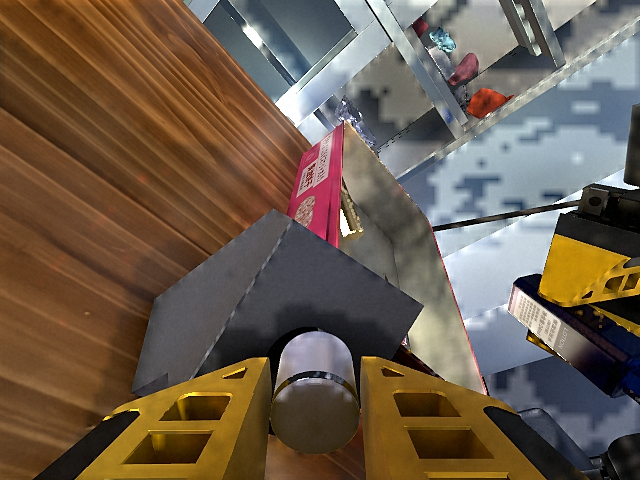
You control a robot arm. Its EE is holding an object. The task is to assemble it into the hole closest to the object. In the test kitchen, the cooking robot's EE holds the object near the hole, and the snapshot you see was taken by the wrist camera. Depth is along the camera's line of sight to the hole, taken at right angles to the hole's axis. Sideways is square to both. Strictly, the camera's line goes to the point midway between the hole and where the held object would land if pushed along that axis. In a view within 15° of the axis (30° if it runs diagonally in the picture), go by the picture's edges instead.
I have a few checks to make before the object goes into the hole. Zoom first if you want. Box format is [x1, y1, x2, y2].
[210, 200, 430, 420]
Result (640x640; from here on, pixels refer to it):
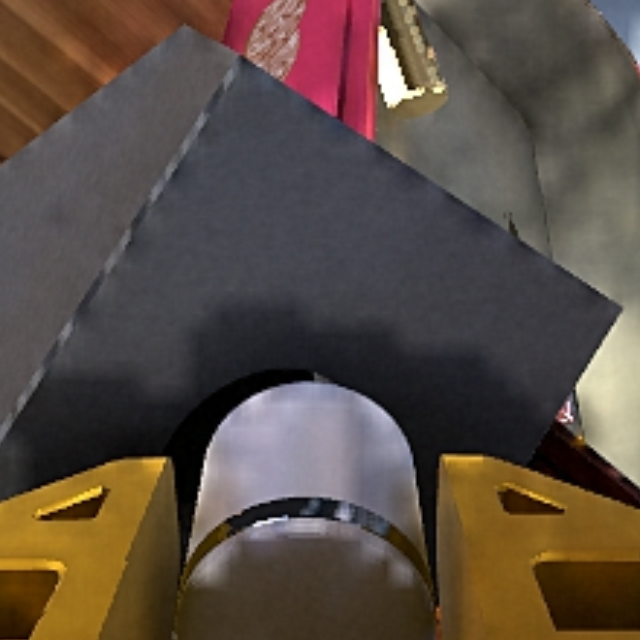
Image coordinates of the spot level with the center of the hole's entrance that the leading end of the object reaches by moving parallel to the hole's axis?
[274, 422]
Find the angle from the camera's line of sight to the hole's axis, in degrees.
41
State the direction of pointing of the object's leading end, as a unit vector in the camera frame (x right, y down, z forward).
[0.00, -0.28, 0.96]
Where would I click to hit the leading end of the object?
[309, 470]
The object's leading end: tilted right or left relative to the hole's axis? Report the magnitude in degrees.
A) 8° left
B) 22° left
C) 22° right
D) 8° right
C
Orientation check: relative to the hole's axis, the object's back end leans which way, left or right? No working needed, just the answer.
left
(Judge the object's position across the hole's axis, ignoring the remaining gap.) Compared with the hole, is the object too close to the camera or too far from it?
Too close
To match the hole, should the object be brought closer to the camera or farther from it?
Farther
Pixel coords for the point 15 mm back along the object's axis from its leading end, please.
[306, 577]
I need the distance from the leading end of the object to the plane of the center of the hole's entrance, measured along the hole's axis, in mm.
9.5
